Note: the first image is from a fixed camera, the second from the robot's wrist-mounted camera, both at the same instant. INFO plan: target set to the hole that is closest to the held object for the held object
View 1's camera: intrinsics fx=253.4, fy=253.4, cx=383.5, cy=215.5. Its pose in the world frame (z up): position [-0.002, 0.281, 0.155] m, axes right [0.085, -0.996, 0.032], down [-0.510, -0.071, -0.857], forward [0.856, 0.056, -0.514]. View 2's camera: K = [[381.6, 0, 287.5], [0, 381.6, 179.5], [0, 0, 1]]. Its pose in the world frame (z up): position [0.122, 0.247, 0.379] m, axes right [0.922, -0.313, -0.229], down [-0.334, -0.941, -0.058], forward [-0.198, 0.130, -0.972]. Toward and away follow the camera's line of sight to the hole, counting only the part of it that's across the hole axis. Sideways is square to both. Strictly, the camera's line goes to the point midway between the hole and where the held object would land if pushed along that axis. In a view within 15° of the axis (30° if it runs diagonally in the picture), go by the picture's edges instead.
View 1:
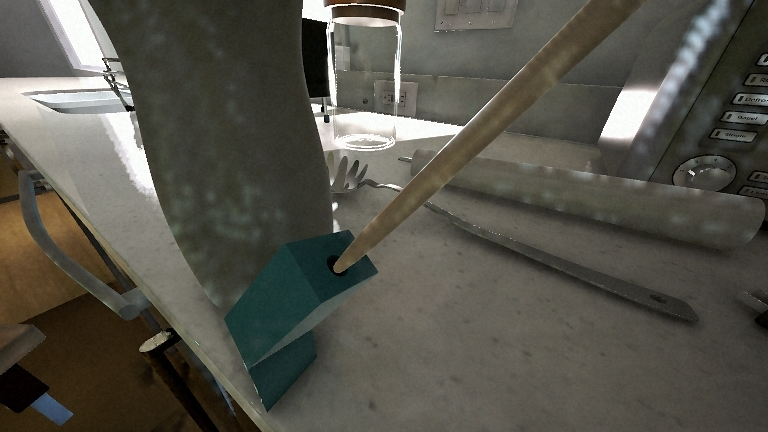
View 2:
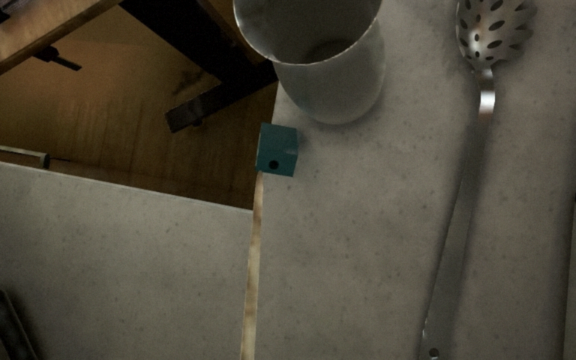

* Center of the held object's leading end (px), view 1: [336, 270]
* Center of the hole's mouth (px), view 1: [337, 265]
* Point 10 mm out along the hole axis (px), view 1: [356, 247]
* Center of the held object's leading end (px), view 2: [260, 171]
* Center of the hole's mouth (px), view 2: [273, 165]
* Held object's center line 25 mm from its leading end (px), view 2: [258, 190]
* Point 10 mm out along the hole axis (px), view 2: [273, 171]
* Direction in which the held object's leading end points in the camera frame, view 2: [-0.02, -0.54, 0.84]
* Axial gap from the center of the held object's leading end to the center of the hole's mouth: 7 mm
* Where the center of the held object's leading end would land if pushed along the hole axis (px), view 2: [260, 166]
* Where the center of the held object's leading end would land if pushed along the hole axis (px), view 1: [321, 284]
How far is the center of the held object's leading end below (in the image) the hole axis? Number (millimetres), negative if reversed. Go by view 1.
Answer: 1
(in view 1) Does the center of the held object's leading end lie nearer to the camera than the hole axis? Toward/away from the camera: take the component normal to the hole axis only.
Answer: Yes
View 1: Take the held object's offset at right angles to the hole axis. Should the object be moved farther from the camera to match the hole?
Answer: Yes
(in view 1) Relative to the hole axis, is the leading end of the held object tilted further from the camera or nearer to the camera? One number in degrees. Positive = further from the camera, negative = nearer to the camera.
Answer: -1
